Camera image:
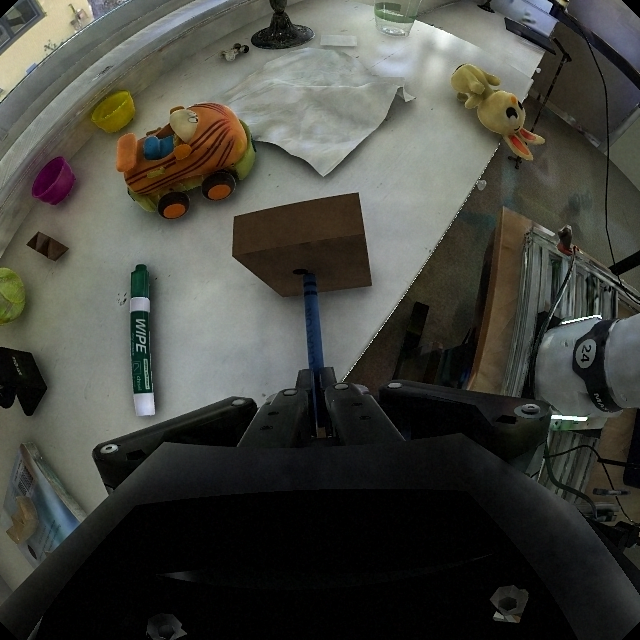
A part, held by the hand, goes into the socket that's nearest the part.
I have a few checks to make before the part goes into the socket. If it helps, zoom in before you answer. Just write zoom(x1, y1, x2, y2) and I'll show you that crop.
zoom(250, 250, 350, 350)
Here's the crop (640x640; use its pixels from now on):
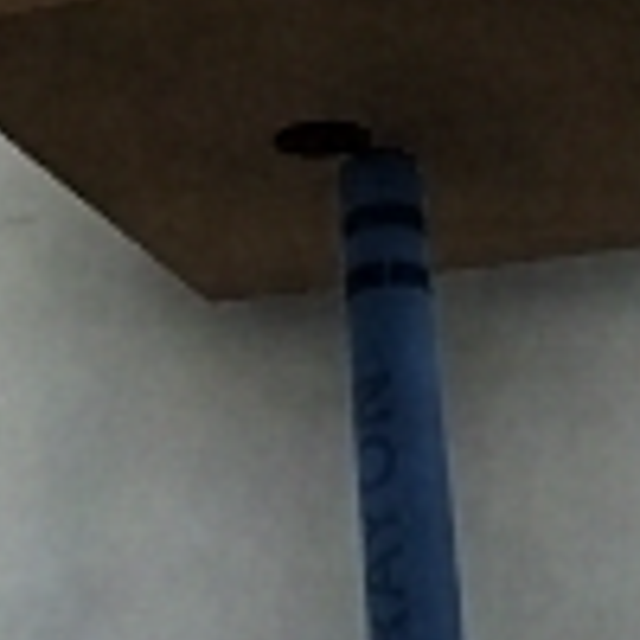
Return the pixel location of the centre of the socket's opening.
(322, 139)
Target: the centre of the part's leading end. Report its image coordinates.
(378, 164)
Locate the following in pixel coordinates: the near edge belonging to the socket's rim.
(320, 120)
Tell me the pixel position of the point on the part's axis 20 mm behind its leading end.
(394, 362)
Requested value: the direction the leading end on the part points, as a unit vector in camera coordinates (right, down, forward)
[-0.08, -0.92, 0.38]
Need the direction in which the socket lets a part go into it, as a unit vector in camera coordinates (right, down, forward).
[-0.07, -0.98, 0.21]
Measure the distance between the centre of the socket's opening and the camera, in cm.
17.7 cm
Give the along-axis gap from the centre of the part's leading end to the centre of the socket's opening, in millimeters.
2.4
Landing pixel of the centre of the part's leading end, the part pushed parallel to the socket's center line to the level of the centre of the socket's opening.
(377, 140)
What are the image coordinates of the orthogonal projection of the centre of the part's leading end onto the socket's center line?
(323, 163)
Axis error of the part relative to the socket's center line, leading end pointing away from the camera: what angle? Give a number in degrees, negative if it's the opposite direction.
10
